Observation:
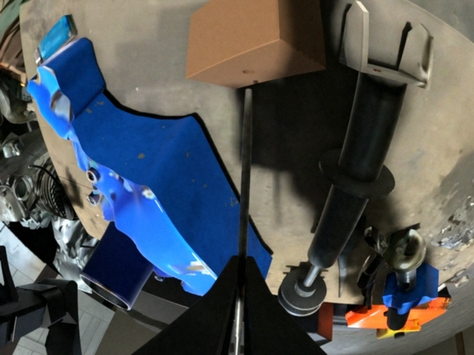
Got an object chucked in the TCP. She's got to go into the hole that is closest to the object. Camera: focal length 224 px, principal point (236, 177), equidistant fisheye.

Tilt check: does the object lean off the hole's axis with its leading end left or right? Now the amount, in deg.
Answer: Right, 1°

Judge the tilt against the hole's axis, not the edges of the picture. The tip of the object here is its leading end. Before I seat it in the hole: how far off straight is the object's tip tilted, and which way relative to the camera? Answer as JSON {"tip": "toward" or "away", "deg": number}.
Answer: {"tip": "away", "deg": 6}
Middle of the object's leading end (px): (248, 89)
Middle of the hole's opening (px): (248, 72)
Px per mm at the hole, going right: 2.1
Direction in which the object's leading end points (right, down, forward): [0.04, -1.00, -0.03]
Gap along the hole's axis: 8.4 mm
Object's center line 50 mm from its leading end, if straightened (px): (246, 193)
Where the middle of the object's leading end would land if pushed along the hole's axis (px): (249, 73)
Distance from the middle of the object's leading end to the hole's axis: 2.5 mm
